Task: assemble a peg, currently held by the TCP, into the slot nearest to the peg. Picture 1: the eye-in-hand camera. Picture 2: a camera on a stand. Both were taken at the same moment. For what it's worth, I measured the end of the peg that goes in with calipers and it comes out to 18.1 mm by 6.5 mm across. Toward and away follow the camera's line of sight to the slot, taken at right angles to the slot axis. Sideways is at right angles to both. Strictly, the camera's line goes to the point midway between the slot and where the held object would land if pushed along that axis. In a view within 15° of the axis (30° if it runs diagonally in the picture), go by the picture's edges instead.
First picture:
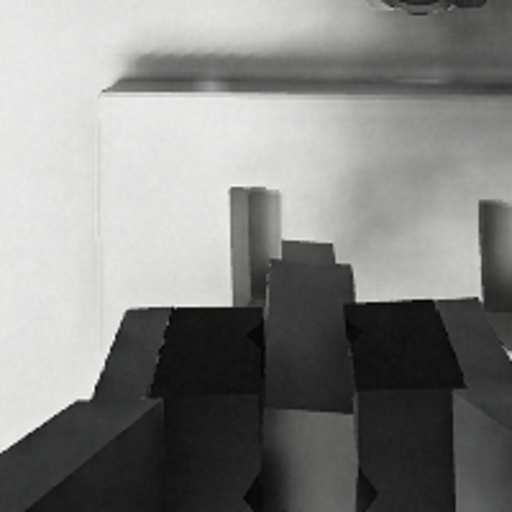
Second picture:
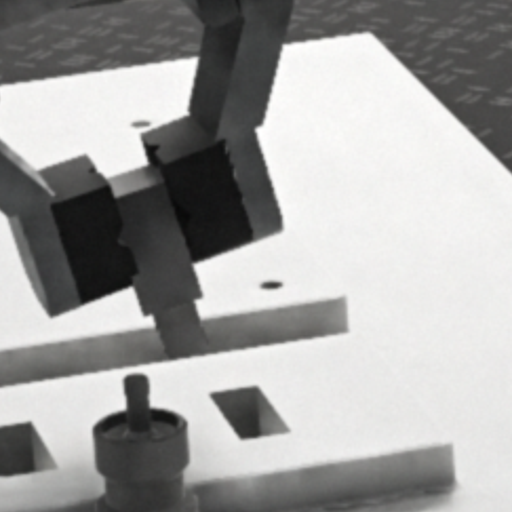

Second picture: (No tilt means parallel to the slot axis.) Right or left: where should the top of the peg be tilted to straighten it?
right
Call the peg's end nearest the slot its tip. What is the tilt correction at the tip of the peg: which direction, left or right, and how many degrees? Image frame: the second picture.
Left, 12°
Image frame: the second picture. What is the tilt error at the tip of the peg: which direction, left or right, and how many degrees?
Right, 12°
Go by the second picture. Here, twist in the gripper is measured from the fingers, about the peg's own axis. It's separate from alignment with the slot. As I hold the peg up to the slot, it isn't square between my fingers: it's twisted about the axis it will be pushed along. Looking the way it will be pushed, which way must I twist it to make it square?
Counterclockwise
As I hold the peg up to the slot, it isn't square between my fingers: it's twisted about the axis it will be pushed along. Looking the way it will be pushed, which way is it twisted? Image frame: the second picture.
Clockwise
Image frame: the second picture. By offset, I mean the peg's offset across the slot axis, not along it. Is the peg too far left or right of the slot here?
left
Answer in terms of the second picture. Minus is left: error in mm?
-9 mm
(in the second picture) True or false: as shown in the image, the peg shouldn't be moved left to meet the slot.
True
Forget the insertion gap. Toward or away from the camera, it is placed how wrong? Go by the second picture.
Too much toward the camera
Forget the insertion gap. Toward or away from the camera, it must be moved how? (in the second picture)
Away from the camera
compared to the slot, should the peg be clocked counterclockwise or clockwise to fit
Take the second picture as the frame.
counterclockwise
